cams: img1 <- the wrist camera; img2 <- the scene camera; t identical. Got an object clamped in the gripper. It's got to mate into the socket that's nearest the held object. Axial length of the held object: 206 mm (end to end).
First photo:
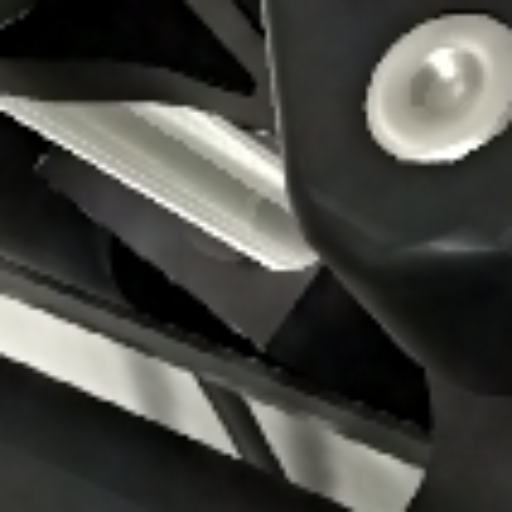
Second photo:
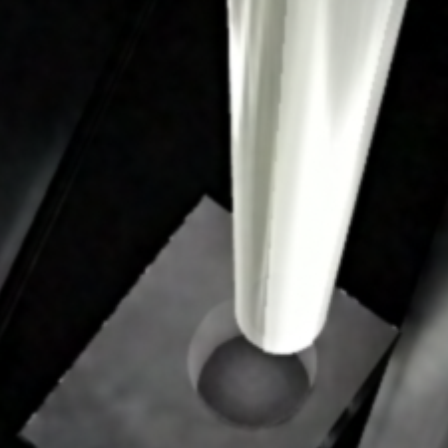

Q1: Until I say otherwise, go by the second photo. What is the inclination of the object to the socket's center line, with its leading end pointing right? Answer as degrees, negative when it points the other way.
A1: -0.9
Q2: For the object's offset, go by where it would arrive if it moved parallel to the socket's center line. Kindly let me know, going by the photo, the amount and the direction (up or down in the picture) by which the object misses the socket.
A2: Up, 6 mm
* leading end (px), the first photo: (289, 223)
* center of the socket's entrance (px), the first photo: (238, 195)
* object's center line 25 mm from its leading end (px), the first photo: (208, 171)
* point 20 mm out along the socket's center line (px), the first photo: (171, 150)
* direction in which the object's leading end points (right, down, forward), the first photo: [0.41, 0.35, 0.84]
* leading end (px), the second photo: (280, 308)
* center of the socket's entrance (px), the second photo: (252, 360)
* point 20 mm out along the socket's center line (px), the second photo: (250, 320)
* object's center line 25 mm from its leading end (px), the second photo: (288, 245)
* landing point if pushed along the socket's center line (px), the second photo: (280, 308)
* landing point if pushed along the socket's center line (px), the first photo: (289, 223)
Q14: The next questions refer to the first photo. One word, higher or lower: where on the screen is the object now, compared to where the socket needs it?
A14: lower
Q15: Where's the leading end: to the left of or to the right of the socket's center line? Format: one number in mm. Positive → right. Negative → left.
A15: +6
